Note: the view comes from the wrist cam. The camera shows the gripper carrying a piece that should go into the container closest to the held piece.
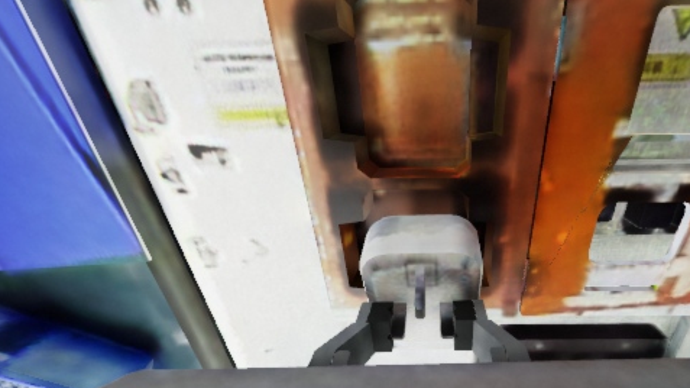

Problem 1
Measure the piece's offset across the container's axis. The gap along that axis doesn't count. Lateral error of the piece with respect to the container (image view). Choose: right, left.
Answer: Right
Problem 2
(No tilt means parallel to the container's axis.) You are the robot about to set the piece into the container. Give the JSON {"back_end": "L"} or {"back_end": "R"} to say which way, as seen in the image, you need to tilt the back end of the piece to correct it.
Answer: {"back_end": "L"}
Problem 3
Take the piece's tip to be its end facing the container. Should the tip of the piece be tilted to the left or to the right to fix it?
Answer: The tip should be tilted to the right.
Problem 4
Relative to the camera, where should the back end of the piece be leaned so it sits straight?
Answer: Toward the camera
